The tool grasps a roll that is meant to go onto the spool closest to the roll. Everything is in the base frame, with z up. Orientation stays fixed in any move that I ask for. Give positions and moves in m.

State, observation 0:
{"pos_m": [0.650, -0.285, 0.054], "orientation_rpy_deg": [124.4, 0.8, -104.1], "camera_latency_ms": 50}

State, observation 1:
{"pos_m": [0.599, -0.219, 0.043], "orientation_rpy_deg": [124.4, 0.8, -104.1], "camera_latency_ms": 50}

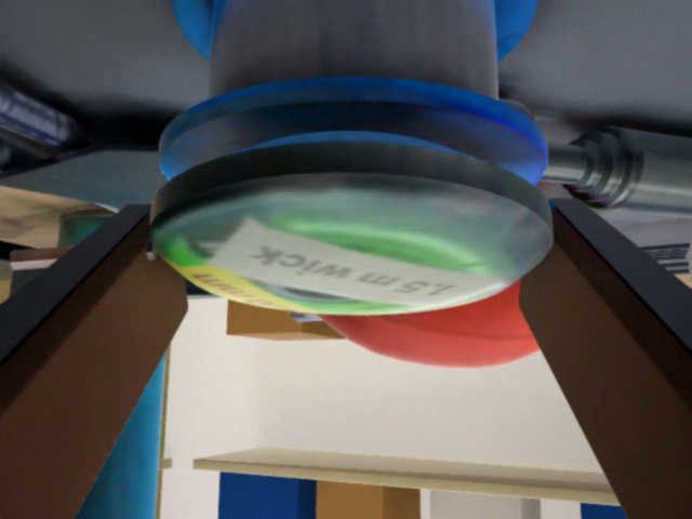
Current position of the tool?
[0.599, -0.219, 0.043]
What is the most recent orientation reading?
[124.4, 0.8, -104.1]
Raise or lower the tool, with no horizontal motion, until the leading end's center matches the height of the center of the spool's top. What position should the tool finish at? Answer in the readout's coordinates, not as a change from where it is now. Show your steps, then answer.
Now at [0.599, -0.219, 0.043]
Move by [0.000, 0.000, -0.006]
x: 0.599 + 0.000 = 0.599
y: -0.219 + 0.000 = -0.219
z: 0.043 - 0.006 = 0.037
Answer: [0.599, -0.219, 0.037]
